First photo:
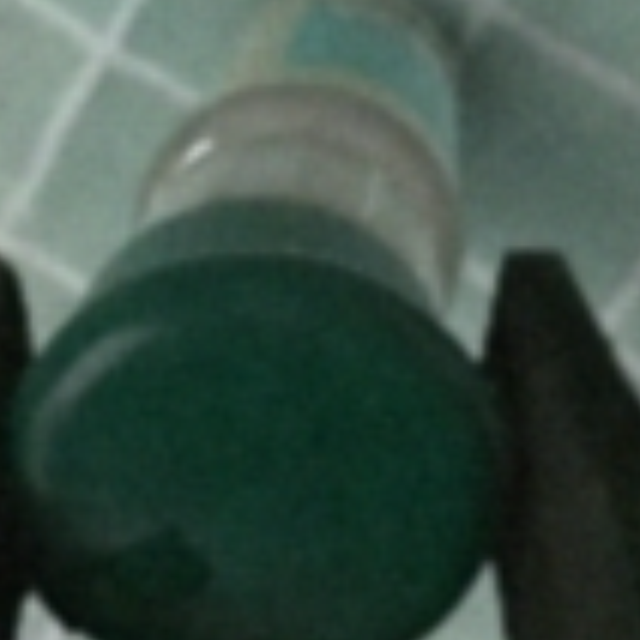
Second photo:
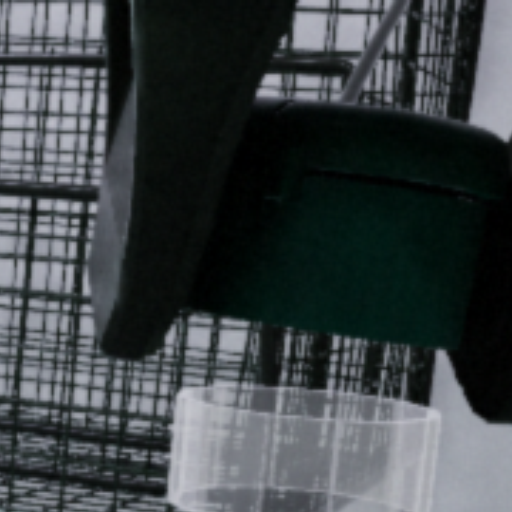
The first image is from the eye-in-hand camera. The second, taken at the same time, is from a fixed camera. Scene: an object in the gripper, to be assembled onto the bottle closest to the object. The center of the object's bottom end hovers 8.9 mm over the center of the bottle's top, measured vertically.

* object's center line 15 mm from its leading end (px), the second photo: [338, 199]
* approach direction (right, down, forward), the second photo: [-0.06, 0.98, 0.20]
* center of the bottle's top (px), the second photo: [306, 402]
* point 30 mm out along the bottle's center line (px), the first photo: [220, 499]
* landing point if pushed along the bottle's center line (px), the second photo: [306, 402]

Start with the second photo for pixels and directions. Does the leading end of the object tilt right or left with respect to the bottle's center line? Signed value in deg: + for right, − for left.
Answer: -5
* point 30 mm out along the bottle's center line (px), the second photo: [333, 144]
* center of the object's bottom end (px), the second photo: [314, 327]
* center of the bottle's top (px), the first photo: [270, 337]
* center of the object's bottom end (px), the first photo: [257, 378]

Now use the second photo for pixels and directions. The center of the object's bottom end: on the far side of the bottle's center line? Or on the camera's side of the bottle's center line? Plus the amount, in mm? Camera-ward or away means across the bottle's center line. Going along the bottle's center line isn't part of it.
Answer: 0.1 mm to the camera's side
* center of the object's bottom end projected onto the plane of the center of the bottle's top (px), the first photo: [269, 338]

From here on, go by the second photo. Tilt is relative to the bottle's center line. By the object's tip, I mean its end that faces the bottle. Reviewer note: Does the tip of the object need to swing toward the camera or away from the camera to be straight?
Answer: The tip needs to swing 2° away from the camera.
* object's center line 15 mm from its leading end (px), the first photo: [250, 460]
